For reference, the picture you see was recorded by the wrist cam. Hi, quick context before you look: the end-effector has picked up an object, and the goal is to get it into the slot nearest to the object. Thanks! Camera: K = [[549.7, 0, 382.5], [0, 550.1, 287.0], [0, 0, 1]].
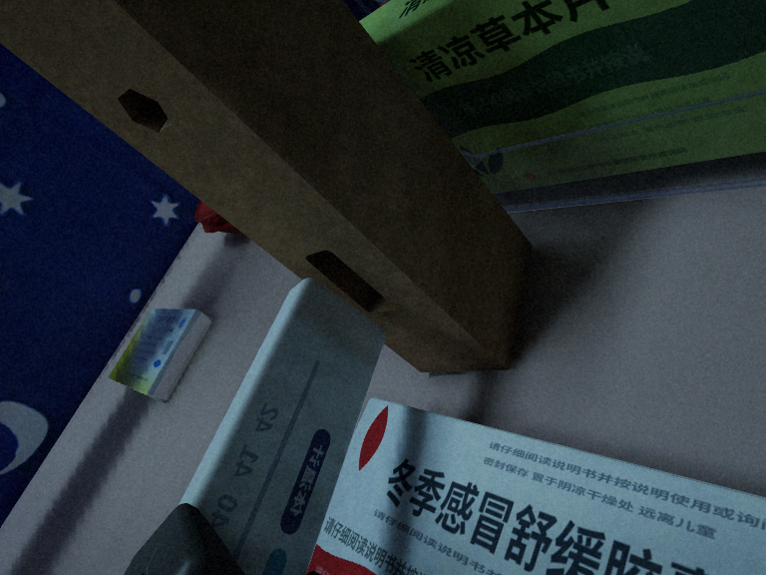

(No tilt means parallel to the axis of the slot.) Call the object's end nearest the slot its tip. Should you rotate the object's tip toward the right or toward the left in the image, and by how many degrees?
Toward the left, 2.2°
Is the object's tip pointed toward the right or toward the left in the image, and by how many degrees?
Toward the right, 2.2°
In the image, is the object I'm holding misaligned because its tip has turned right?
Yes
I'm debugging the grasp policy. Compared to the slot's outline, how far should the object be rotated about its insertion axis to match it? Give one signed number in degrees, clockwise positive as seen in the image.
12.3°
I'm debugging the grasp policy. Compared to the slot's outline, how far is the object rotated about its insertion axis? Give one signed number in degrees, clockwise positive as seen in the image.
-12.3°
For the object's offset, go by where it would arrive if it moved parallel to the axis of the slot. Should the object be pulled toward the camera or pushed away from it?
pulled
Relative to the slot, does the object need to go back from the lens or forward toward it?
Forward toward the lens, 3.6 mm.
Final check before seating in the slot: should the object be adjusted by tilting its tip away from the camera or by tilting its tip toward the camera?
It should be adjusted by tilting its tip 10.2° toward the camera.
